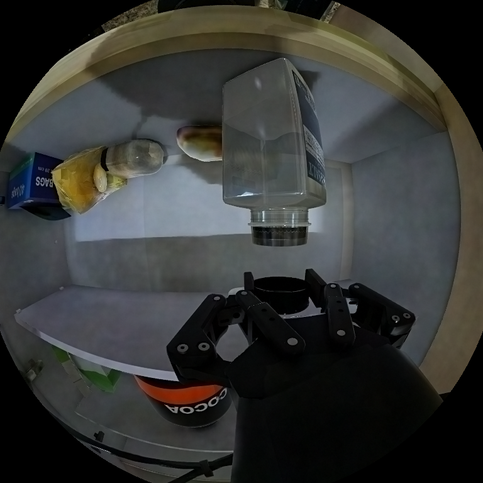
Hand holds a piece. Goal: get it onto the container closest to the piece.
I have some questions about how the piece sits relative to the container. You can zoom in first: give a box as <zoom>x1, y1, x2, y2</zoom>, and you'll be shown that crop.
<zoom>230, 220, 330, 320</zoom>
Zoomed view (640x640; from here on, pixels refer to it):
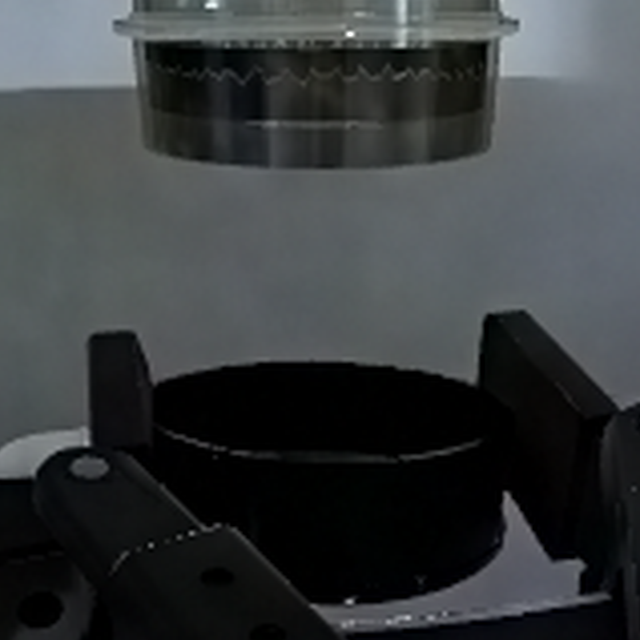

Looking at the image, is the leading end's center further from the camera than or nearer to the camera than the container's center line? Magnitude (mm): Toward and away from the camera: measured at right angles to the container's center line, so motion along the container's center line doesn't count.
Hard to tell from this view: probably between 7 mm nearer and 10 mm further. I'd look again from closer, or from another side.

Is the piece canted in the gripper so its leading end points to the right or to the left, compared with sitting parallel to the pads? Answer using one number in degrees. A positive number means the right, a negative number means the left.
2

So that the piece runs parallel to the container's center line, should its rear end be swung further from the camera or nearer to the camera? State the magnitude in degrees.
6° further

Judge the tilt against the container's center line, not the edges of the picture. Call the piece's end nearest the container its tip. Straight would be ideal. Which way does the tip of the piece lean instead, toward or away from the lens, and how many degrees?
Away from the lens, 6°

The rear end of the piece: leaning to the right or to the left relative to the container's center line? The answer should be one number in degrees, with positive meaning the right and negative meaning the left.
0

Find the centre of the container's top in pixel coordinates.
(316,142)

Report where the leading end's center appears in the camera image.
(324,403)

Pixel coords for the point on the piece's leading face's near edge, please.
(323,464)

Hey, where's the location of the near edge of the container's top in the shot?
(314,170)

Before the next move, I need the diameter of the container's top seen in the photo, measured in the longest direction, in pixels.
350

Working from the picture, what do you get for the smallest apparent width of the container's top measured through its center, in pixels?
49

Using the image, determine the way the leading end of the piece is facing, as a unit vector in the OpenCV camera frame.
[0.00, -1.00, -0.04]

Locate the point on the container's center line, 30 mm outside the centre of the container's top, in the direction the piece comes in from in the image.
(312,348)

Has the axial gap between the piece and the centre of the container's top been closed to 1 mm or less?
no

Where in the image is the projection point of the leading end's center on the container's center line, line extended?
(311,392)

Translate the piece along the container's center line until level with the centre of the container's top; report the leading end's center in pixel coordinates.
(330,146)
